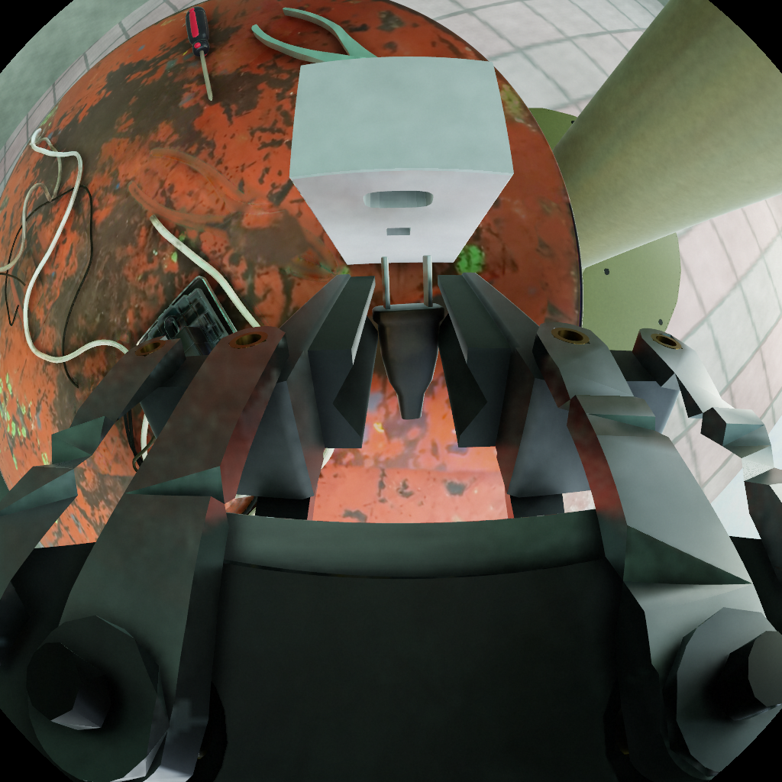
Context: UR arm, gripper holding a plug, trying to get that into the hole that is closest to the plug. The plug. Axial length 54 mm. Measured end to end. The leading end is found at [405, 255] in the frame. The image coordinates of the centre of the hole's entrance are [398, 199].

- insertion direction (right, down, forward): [-0.02, -0.99, -0.13]
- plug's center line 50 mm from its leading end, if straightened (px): [409, 418]
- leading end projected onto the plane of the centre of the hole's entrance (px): [403, 194]
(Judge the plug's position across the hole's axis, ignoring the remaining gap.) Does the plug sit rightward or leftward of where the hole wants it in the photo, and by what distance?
Rightward, 2 mm
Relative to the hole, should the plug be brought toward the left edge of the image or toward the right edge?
It should be brought toward the left edge.
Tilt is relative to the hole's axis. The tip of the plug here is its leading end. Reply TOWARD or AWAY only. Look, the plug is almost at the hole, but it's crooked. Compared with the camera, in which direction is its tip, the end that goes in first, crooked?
TOWARD
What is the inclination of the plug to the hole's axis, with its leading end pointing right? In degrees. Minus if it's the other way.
-1
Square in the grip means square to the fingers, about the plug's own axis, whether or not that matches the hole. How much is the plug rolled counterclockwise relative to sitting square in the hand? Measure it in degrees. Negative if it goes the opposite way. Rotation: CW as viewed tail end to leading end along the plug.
-10
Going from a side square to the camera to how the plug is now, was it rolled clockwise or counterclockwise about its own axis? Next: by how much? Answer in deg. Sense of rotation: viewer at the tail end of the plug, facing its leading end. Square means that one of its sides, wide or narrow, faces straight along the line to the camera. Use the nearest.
clockwise, 11°
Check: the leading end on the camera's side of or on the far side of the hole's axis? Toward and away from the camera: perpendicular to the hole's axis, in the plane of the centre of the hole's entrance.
camera's side
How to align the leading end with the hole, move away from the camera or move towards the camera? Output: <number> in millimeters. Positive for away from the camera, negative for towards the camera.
4
